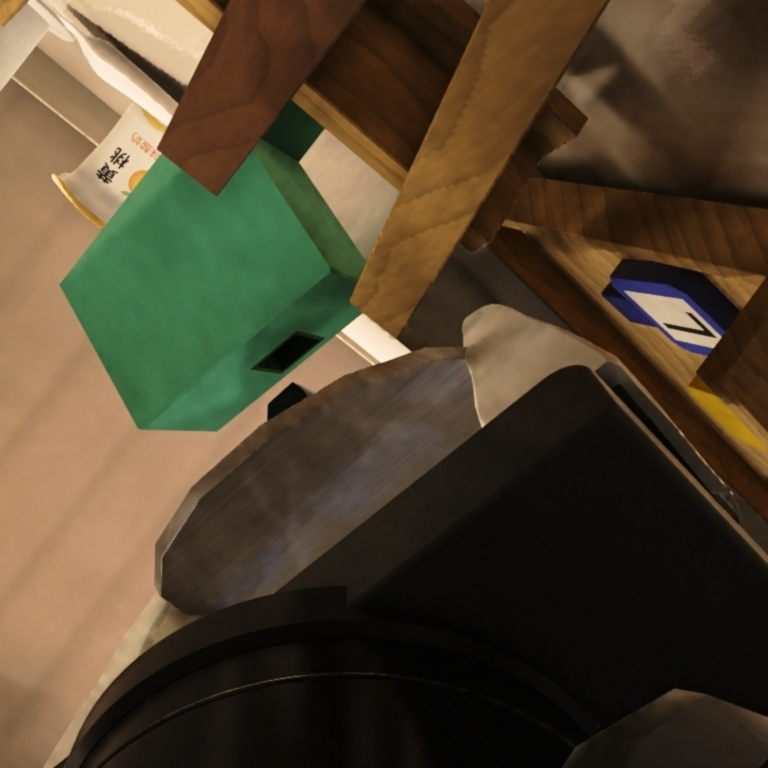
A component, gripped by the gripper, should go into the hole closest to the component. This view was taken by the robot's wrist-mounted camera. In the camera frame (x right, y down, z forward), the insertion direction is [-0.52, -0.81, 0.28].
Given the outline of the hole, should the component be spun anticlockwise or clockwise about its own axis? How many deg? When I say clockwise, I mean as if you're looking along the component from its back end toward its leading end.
anticlockwise, 2°

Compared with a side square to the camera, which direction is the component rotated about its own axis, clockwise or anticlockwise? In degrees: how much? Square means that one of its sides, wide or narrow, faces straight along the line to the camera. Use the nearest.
anticlockwise, 20°

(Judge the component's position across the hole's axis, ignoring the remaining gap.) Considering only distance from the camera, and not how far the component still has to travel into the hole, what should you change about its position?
Move it closer to the camera

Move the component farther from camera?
No

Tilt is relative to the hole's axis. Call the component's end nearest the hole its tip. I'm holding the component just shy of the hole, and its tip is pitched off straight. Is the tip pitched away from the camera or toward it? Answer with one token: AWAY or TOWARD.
AWAY

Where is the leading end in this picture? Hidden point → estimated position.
[288, 396]

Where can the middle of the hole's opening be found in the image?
[288, 353]

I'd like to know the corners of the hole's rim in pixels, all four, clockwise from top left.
[255, 366], [295, 334], [320, 340], [282, 371]

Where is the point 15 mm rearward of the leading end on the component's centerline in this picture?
[324, 453]

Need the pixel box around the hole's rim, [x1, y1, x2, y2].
[255, 334, 320, 371]

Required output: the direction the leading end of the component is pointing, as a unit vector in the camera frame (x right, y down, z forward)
[-0.51, -0.73, 0.45]

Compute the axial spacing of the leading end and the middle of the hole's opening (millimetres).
6.6 mm

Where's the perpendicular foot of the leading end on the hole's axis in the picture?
[305, 379]

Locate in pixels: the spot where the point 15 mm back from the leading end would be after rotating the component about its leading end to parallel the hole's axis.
[326, 457]

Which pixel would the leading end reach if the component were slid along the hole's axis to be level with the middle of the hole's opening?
[272, 370]
